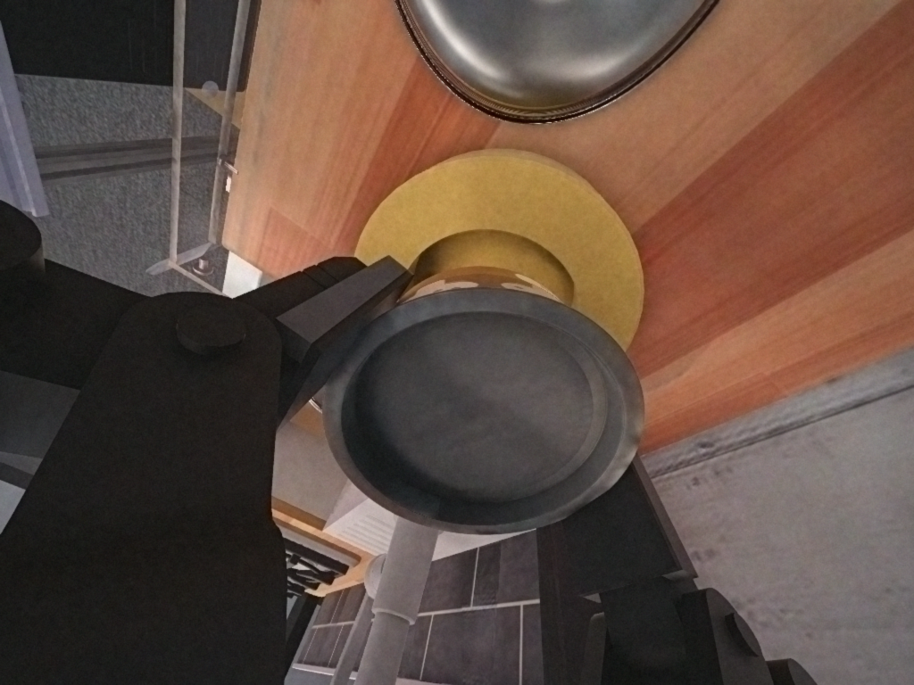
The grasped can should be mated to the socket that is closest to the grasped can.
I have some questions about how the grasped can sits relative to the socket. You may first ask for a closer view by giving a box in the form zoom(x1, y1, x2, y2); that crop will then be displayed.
zoom(290, 70, 720, 500)
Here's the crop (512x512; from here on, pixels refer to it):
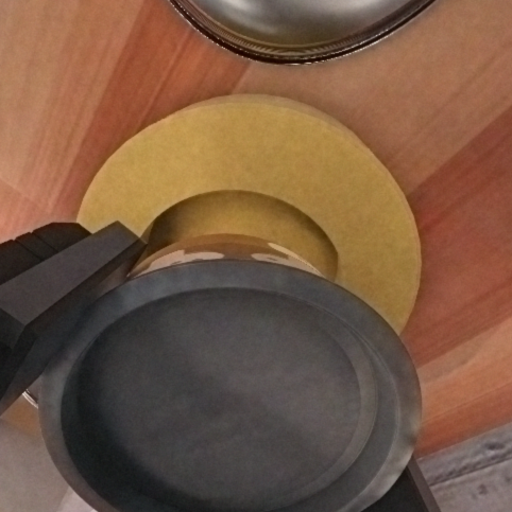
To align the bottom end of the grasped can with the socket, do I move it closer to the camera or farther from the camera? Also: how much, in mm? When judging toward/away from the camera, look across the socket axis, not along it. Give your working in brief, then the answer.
Leading end at [222, 353], socket at [231, 298]
Gap along the axis ≈ 24.6 mm
Pushed straight in, it lands at [233, 301]
Its miss has a component of 2.1 px farther from the camera
Scale that way ≈ 2.7 px/mm
Offset = 2.1 / 2.7 = 0.8 mm
Answer: 0.8 mm closer
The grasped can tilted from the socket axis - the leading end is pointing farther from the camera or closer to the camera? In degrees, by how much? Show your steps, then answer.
Leading end at [222, 353]
30 mm back along its center line: [224, 439]
If it were straight, that would be at [201, 455]
The difference has a component of 18.1 px closer to the camera
At about 3.11 px/mm, that's 18.1 / 3.11 = 5.8 mm
Its back end leans asin(5.8 / 30) = 11° that way, so its leading end points farther from the camera
Answer: 11° farther
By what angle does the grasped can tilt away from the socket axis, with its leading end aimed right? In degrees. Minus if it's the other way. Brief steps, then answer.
Leading end at [222, 353]
30 mm back along its center line: [224, 439]
If it were straight, that would be at [201, 455]
The difference has a component of 19.2 px right
At about 5.4 px/mm, that's 19.2 / 5.4 = 3.6 mm
Its back end leans asin(3.6 / 30) = 7° that way, so its leading end points left
Answer: -7
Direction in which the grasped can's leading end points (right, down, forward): [0.05, -0.45, 0.89]
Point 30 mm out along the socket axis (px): [217, 364]
